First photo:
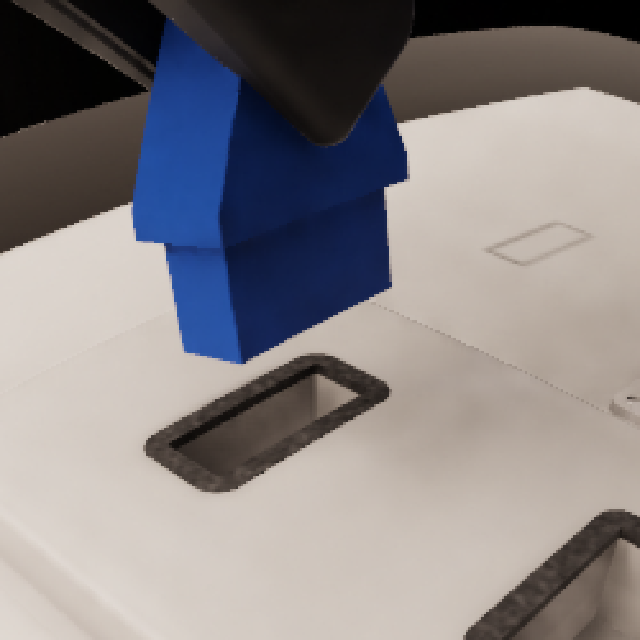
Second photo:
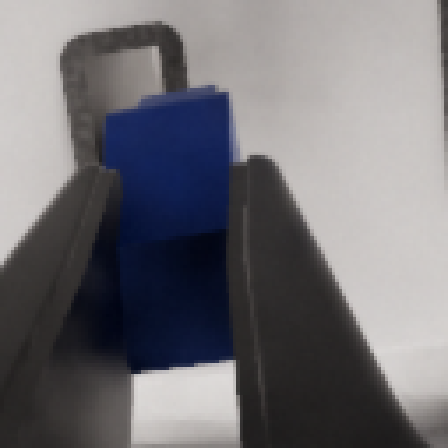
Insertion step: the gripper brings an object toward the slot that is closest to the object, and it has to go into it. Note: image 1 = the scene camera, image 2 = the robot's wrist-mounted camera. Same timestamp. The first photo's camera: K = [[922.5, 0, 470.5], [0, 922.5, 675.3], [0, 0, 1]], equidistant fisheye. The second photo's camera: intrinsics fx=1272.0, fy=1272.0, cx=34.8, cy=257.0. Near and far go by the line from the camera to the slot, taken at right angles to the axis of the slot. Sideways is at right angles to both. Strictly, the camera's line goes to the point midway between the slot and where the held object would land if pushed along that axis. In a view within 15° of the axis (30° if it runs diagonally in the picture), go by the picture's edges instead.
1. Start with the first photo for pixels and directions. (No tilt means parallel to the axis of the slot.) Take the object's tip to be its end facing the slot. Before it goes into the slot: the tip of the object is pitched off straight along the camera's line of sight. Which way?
Toward the lens

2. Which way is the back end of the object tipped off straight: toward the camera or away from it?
The back end is tipped away from the camera.

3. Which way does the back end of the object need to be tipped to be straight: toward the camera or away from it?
The back end needs to be tipped toward the camera.

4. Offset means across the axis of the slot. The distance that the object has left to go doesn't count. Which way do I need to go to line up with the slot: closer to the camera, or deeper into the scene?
Deeper into the scene.

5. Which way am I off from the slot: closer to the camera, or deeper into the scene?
Closer to the camera.

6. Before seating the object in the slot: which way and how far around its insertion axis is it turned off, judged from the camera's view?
counterclockwise 3.7°

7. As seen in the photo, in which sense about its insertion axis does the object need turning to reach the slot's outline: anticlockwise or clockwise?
clockwise

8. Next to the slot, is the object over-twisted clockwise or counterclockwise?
counterclockwise

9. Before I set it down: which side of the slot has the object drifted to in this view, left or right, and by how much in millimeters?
Right, 1.9 millimeters

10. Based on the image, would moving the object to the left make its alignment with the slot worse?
No

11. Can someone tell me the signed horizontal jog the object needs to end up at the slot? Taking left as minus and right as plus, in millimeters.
-1.9 mm

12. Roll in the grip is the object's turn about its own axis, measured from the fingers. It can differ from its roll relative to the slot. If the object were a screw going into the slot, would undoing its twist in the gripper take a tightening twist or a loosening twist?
It would take a tightening twist of 7.4 degrees.

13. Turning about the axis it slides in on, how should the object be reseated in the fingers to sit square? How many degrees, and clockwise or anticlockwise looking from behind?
7.4 degrees clockwise

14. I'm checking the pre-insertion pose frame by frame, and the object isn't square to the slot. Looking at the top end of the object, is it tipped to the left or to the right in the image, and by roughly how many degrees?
To the left, about 7.0°

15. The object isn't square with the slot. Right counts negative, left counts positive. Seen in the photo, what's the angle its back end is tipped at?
7.0°

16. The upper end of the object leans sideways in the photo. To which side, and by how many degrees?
Left, 7.0°
